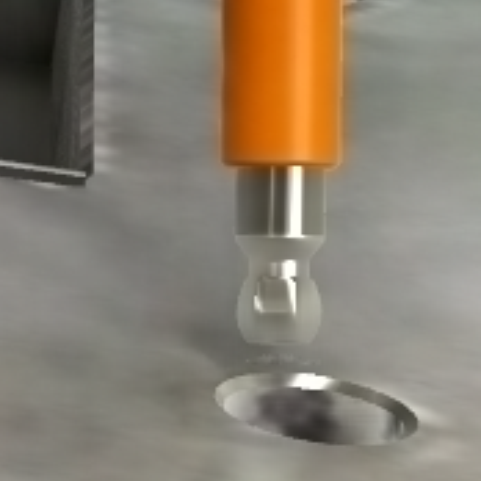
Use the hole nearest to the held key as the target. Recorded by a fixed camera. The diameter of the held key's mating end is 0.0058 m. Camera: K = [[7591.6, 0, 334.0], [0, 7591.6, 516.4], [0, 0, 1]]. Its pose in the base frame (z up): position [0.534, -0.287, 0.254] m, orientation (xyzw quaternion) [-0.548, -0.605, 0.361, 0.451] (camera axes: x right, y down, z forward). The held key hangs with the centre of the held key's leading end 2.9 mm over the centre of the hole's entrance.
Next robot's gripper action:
Swing the held key's top 9 degrees right and 19 degrees toward the camera, pivoting on its lower end. Move the held key 3 mm right and 3 mm toward the camera. Then guide it straight in.
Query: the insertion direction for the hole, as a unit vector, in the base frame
[0.00, 0.00, -1.00]
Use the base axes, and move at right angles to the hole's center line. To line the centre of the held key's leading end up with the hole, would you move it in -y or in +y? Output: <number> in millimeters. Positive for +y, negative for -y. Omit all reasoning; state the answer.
3
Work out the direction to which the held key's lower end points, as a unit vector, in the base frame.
[0.34, 0.13, -0.93]
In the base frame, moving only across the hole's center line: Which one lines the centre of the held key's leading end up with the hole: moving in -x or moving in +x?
+x
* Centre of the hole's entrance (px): [316, 409]
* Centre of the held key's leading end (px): [278, 343]
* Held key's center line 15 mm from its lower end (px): [280, 109]
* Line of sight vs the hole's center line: 71 degrees
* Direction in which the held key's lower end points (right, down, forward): [-0.01, 1.00, 0.00]
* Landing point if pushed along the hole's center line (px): [272, 386]
